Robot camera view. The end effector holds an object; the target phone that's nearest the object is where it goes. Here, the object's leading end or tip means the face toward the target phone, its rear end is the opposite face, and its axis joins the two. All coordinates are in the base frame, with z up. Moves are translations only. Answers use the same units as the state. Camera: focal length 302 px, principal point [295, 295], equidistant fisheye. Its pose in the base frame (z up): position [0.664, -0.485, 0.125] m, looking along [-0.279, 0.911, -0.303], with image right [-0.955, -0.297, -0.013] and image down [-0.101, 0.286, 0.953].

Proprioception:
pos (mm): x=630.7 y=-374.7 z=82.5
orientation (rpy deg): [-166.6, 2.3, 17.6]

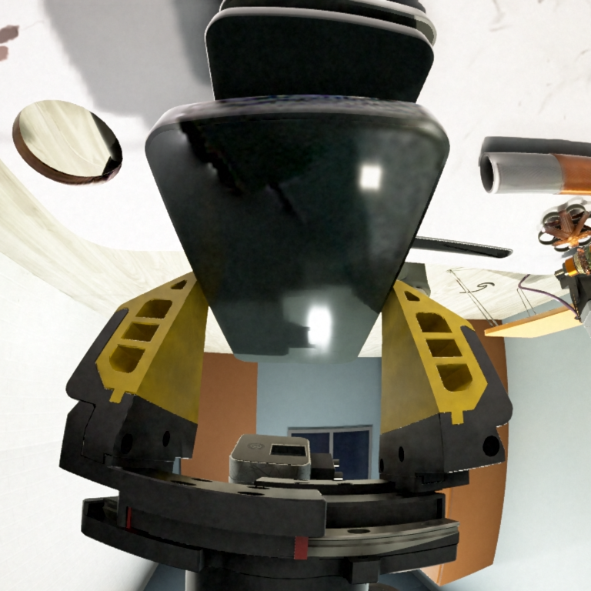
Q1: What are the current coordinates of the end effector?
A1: x=630.7 y=-374.7 z=82.5

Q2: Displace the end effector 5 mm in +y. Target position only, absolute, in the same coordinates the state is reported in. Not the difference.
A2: x=630.7 y=-369.7 z=82.5
